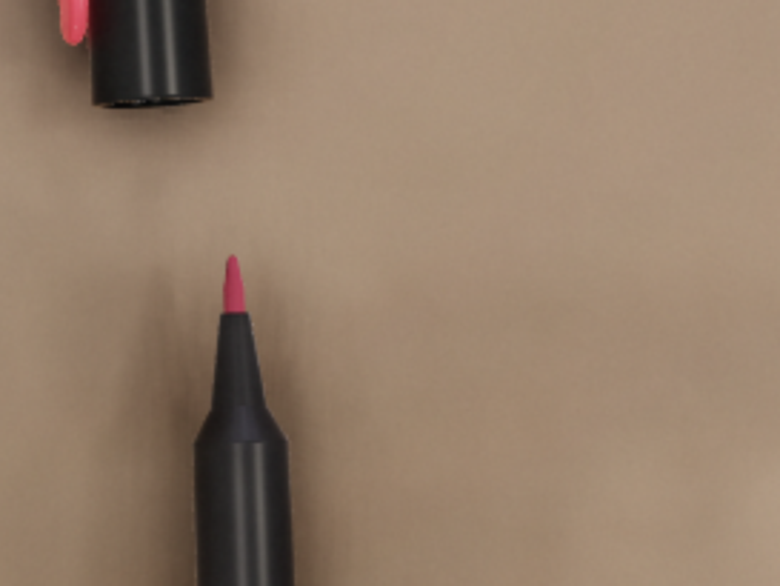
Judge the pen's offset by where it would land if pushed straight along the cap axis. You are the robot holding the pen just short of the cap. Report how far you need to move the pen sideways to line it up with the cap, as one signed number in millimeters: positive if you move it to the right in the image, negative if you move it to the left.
-6.1 mm
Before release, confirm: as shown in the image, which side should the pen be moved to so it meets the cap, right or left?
Left
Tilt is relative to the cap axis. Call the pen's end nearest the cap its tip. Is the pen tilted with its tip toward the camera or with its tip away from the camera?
It's tilted 6° with its tip away from the camera.
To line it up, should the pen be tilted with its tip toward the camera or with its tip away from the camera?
Tilt it 6° with its tip toward the camera.
